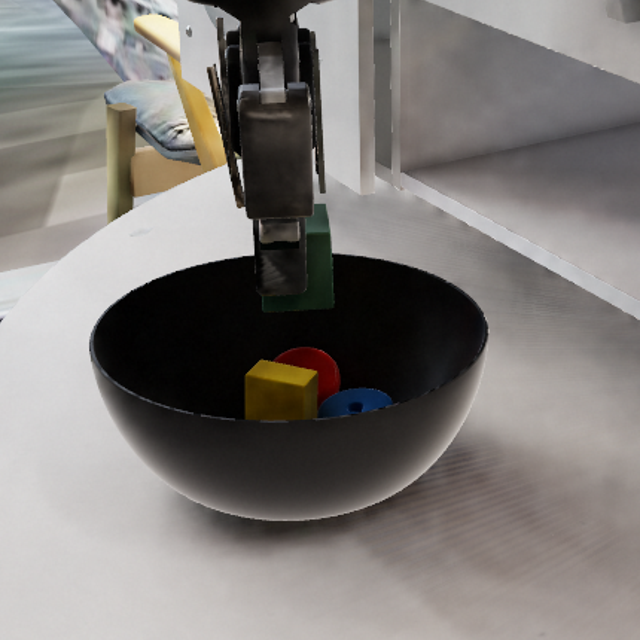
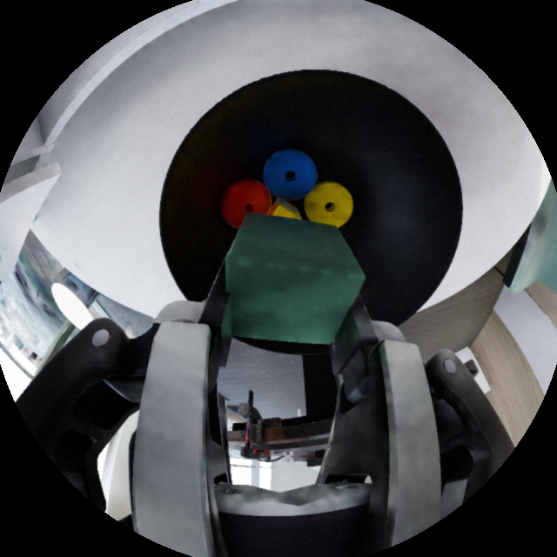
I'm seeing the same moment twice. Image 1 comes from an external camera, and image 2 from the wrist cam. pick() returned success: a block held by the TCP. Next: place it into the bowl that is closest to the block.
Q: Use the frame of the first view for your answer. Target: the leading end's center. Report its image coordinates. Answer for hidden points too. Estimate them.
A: [297, 294]

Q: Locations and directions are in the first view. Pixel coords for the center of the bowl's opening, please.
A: [291, 327]

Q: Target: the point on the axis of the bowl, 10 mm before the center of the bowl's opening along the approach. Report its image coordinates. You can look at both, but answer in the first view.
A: [290, 306]

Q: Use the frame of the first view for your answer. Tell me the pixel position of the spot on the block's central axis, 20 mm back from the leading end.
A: [294, 252]

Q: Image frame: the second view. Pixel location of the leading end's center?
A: [287, 250]

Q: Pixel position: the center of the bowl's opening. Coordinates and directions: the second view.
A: [330, 257]

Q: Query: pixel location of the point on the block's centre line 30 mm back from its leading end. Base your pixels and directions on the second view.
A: [288, 298]

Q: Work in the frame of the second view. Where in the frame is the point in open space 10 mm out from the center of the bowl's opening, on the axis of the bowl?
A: [334, 269]

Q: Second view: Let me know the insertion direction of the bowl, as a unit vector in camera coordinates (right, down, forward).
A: [0.00, -0.59, 0.81]

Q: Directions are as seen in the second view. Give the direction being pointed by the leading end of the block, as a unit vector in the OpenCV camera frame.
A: [0.02, -0.60, 0.80]

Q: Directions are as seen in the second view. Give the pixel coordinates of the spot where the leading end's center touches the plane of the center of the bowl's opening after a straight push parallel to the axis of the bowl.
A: [286, 244]

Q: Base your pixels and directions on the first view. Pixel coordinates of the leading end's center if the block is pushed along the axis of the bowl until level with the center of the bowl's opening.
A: [297, 306]

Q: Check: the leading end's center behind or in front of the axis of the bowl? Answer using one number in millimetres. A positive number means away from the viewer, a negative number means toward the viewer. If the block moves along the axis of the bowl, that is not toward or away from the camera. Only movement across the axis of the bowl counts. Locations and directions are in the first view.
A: 22

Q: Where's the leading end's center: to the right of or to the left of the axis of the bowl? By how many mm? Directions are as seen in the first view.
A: Right, 3 mm

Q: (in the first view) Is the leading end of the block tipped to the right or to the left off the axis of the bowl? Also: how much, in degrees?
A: Right, 1 deg

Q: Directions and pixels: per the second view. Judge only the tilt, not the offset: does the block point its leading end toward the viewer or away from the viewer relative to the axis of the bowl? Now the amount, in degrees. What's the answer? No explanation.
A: Toward, 1 deg
